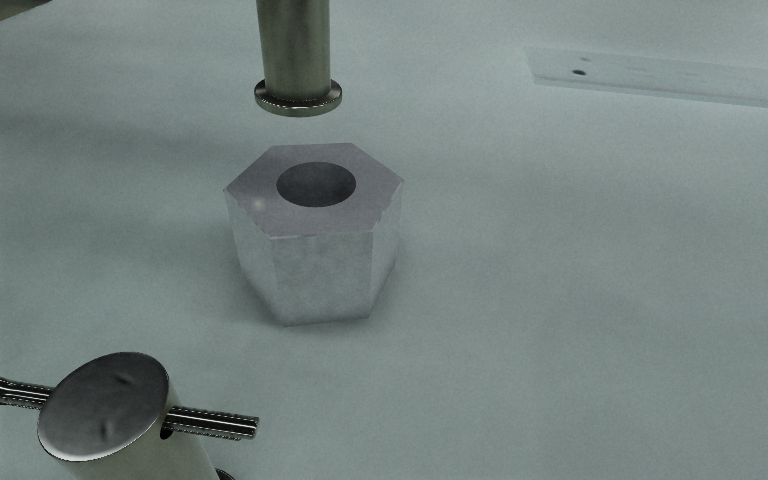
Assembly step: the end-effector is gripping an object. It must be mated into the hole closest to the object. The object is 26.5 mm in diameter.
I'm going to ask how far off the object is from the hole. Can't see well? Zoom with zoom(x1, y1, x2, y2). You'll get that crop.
zoom(120, 0, 450, 330)
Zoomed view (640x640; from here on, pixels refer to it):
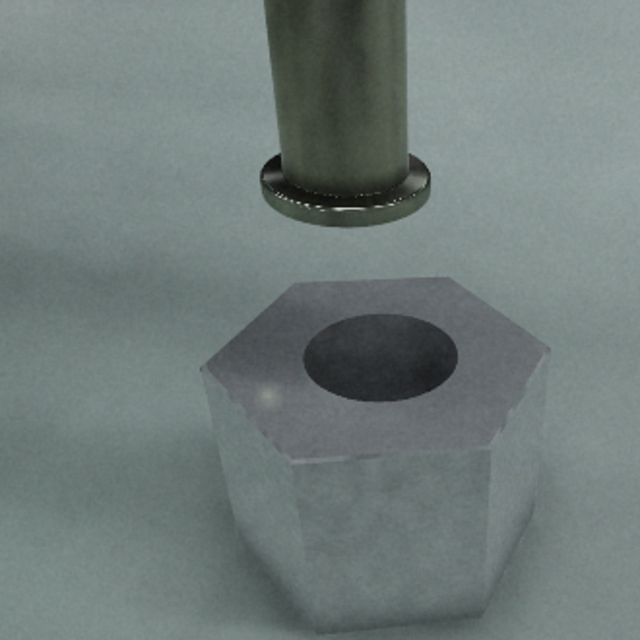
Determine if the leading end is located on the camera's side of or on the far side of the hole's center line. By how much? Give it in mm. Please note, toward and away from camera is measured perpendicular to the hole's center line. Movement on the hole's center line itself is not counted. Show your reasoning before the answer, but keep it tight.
Leading end at (347, 191), hole at (381, 355)
Gap along the axis ≈ 30.6 mm
Pushed straight in, it lands at (359, 350)
Its miss has a component of 5.6 px away from the camera
Scale that way ≈ 3.14 px/mm
Offset = 5.6 / 3.14 = 1.8 mm
So: 1.8 mm to the far side
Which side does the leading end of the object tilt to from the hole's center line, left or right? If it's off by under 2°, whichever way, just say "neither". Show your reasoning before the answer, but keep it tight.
Leading end at (347, 191)
20 mm back along its center line: (339, 59)
If it were straight, that would be at (337, 59)
The difference has a component of 1.5 px right
At about 7.04 px/mm, that's 1.5 / 7.04 = 0.2 mm
Its tail end leans asin(0.2 / 20) = 1° that way, so its leading end points left
So: neither
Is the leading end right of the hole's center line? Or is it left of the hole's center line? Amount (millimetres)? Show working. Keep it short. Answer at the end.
Leading end at (347, 191), hole at (381, 355)
Gap along the axis ≈ 30.6 mm
Pushed straight in, it lands at (359, 350)
Its miss has a component of 21.8 px left
Scale that way ≈ 5.53 px/mm
Offset = 21.8 / 5.53 = 3.9 mm
So: 3.9 mm left
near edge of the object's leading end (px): (349, 229)
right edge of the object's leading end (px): (430, 191)
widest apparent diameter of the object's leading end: 169 px
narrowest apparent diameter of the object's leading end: 72 px
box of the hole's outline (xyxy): [303, 313, 457, 401]
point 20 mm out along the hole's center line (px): (376, 256)
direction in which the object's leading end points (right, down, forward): [-0.07, 0.75, 0.66]
